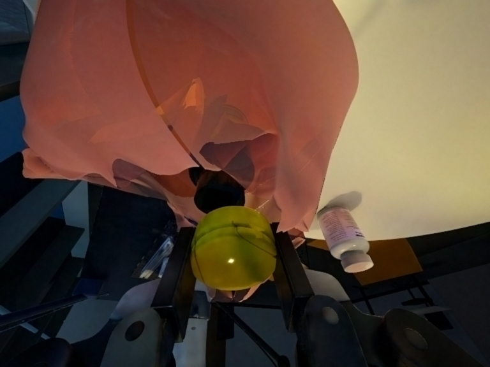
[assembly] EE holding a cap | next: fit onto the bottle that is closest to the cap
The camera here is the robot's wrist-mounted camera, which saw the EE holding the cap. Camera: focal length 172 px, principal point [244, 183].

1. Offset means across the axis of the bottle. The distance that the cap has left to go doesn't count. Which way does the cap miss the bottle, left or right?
right
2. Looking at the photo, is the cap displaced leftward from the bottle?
No
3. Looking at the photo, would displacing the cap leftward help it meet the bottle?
Yes
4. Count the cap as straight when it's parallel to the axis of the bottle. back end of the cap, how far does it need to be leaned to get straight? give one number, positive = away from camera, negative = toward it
+14.7°
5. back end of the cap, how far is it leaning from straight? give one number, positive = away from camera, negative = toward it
-14.7°
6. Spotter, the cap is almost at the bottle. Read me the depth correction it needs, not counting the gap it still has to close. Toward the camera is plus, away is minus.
-3.7 mm
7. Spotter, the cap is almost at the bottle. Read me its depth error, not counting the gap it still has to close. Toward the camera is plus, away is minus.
+3.7 mm
